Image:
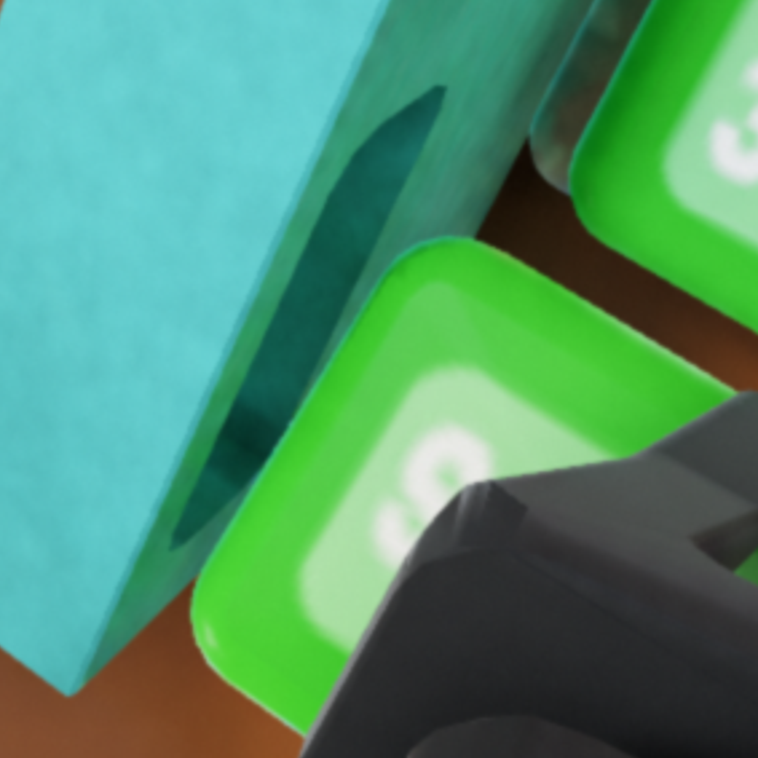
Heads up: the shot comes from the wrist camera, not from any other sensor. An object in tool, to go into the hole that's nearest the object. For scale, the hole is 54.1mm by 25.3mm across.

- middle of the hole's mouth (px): (304, 325)
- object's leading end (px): (303, 421)
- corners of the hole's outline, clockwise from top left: (352, 143), (461, 67), (267, 466), (154, 572)
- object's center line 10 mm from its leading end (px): (388, 477)
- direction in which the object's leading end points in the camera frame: [-0.80, -0.51, 0.30]
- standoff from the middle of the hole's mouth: 5.2 mm
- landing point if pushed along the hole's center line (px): (260, 393)

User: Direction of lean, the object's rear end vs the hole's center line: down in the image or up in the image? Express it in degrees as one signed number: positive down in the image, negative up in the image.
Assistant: -0.5

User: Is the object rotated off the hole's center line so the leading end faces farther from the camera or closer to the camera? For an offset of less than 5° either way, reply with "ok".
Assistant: ok

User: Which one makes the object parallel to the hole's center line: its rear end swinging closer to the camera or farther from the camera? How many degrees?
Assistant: 0.3° farther

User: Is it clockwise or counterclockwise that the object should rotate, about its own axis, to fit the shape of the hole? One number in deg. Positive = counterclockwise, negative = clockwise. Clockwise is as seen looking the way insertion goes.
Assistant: 27.5

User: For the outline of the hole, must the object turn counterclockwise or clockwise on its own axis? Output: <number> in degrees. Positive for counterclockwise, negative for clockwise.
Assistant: 27.5

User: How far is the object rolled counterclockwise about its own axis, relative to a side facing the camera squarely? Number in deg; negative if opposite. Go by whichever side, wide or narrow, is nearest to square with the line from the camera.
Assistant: 8.2
